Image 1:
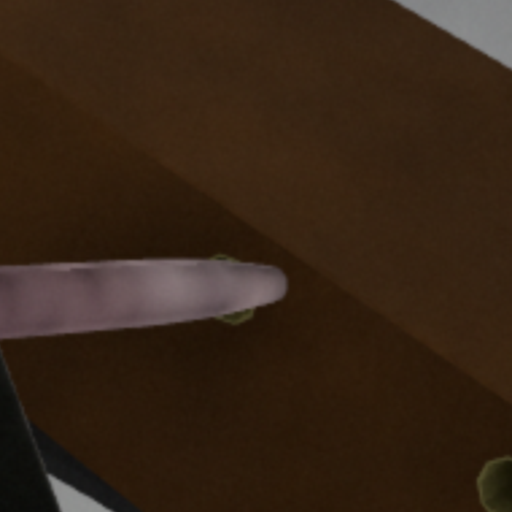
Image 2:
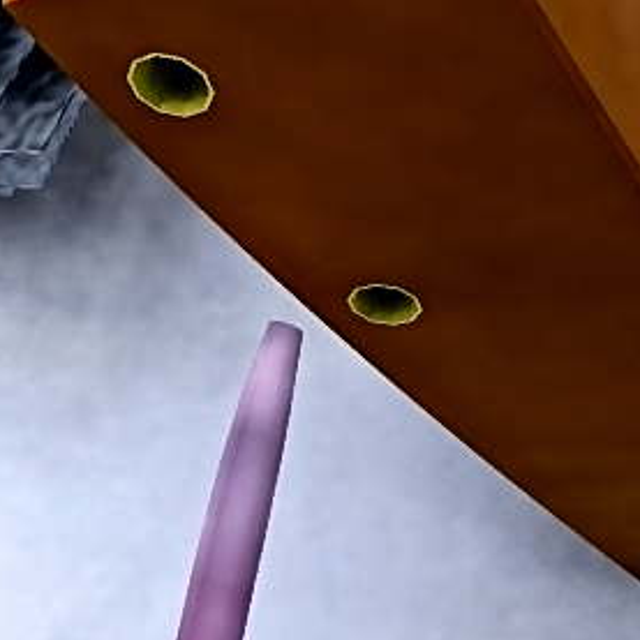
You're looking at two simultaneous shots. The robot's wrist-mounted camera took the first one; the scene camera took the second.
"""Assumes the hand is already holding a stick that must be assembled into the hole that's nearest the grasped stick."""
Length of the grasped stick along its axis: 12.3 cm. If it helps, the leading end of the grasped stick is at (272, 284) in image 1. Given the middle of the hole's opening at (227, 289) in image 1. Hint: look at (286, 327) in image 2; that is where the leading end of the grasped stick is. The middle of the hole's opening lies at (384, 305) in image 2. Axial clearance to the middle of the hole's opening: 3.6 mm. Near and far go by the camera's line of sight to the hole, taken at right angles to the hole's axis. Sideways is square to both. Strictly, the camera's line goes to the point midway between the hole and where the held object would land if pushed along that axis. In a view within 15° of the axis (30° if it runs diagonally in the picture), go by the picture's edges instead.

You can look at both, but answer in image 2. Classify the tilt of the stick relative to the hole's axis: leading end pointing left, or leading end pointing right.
Right

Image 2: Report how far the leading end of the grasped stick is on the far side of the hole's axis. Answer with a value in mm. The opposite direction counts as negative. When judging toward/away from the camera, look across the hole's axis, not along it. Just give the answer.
-0.5

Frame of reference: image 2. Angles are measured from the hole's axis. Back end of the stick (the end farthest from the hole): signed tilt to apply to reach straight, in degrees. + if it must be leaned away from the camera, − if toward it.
-13°

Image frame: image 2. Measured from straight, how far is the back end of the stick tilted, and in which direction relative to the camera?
13°, away from the camera
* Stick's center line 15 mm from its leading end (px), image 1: (149, 292)
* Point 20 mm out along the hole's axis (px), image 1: (62, 374)
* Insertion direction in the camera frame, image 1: [0.70, -0.25, 0.67]
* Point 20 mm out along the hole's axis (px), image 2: (358, 562)
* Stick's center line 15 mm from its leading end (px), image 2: (233, 530)
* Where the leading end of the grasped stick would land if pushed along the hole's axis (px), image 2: (293, 285)
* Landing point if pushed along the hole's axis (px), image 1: (299, 269)
